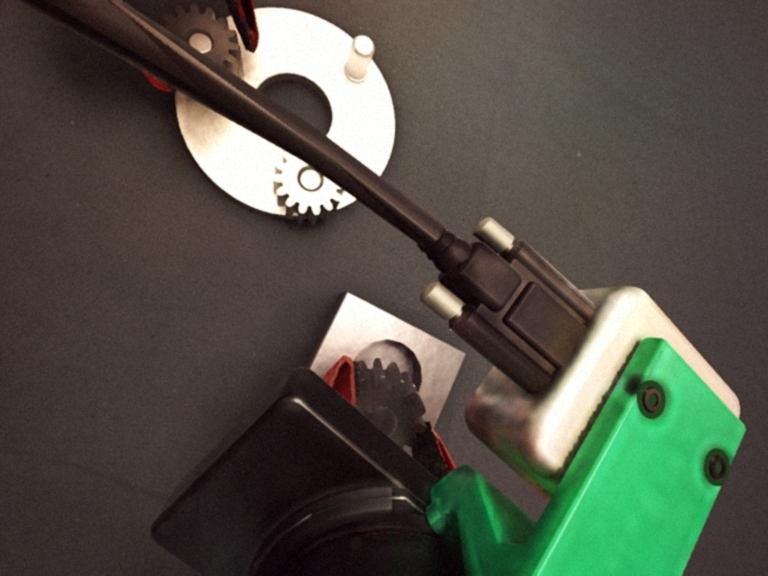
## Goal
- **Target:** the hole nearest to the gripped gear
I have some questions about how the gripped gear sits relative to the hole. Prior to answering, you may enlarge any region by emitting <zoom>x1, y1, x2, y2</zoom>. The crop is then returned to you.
<zoom>240, 250, 460, 470</zoom>
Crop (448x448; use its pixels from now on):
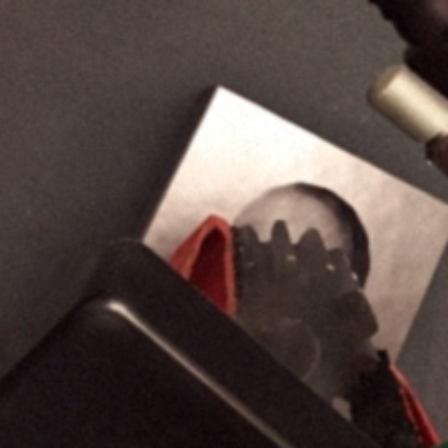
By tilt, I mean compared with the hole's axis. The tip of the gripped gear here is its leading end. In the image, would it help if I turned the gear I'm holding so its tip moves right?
No
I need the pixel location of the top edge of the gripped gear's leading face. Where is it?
[275, 219]
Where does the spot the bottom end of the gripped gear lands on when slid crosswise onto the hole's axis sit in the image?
[335, 285]
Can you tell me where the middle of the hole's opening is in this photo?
[297, 260]
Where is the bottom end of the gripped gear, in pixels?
[273, 302]
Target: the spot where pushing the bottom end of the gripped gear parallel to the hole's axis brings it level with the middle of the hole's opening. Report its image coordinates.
[244, 274]
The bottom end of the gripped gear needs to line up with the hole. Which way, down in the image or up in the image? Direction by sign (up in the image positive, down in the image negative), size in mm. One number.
3.3
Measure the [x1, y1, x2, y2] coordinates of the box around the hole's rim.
[220, 181, 369, 339]
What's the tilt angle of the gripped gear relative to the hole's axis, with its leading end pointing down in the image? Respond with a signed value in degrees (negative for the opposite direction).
-11
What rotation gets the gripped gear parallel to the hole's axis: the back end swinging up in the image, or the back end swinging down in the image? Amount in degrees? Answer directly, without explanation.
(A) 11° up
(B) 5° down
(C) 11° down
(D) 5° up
A
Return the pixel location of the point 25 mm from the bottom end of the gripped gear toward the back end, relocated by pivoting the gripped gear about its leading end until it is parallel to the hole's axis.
[302, 329]
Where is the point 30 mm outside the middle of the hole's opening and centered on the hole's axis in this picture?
[329, 281]
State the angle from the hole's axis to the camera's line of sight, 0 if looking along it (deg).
19°
